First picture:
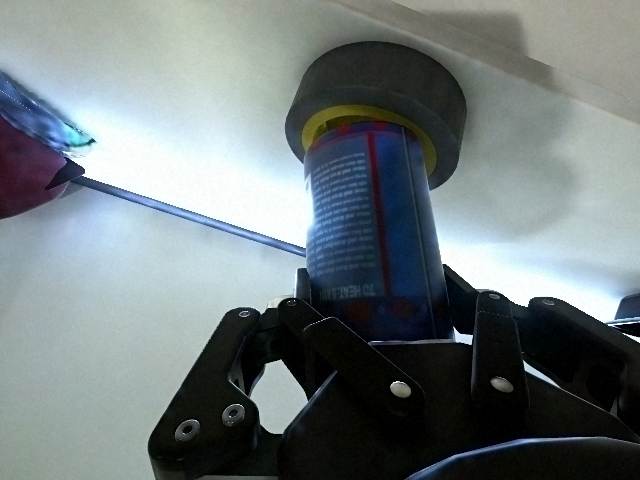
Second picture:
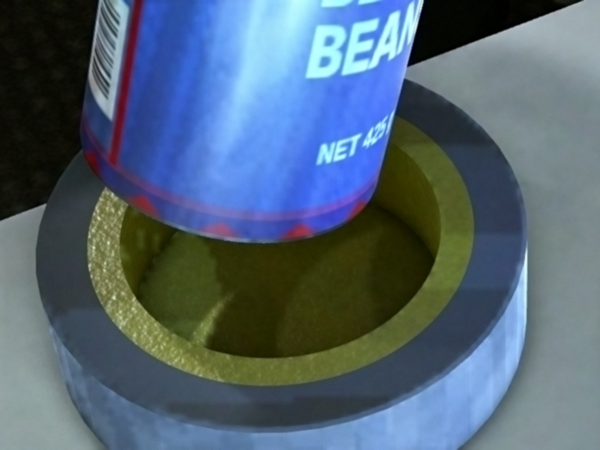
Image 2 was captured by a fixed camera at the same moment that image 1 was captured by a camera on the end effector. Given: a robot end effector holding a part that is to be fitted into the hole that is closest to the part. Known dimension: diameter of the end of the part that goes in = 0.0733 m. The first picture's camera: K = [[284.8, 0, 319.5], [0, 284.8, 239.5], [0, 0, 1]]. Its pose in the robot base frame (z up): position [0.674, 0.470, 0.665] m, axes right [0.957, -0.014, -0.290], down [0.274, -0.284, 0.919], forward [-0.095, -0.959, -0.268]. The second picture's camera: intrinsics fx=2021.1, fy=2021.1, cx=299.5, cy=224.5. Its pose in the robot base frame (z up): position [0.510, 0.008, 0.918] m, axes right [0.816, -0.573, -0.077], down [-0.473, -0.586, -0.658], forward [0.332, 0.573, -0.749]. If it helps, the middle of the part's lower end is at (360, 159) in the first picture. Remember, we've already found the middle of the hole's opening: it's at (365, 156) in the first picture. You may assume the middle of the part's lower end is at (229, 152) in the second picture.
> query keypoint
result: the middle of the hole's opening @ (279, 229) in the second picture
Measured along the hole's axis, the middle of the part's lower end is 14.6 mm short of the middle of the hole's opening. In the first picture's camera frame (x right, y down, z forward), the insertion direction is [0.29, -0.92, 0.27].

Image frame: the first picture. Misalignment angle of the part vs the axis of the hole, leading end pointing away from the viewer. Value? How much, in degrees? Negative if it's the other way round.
2
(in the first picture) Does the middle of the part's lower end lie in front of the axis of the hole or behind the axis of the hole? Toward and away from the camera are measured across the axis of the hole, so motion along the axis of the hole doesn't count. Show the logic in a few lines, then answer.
The first picture: leading end at (360, 159), hole at (365, 156)
The second picture: leading end at (229, 152), hole at (279, 229)
Let g be the gap along the axis, d the offset away from the first picture's camera, and s the offset to the right in the first picture
s ≈ -2.2 mm
In the first picture it looks 2.8 mm out along the axis: 0.83 g + 0.55 d = 2.8
In the second picture it looks 20.2 mm out along the axis: 0.66 g - 0.67 d + 0.34 s = 20.2
Solving: g = 14.6 mm, d = -16.9 mm
Final answer: In front
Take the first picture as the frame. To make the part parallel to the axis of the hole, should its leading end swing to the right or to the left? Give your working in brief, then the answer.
Leading end at (360, 159)
50 mm back along its center line: (368, 233)
If it were straight, that would be at (339, 231)
The difference has a component of 28.0 px to the right
At about 1.71 px/mm, that's 28.0 / 1.71 = 16.4 mm
Its back end leans asin(16.4 / 50) = 19° that way, so its leading end points to the left
Final answer: Right
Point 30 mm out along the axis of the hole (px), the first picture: (354, 193)
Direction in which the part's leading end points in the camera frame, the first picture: [-0.04, -0.95, 0.31]
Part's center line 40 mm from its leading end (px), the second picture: (257, 12)
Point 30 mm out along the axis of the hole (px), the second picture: (268, 145)
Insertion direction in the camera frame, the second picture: [0.08, 0.66, 0.75]
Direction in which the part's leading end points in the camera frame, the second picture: [-0.18, 0.79, 0.58]
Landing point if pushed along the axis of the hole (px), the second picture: (235, 193)
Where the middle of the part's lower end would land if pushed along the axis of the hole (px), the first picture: (366, 141)
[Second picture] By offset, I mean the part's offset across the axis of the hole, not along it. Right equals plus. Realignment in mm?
9.5 mm
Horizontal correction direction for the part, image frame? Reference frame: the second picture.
right
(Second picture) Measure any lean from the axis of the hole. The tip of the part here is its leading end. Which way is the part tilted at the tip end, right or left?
Left
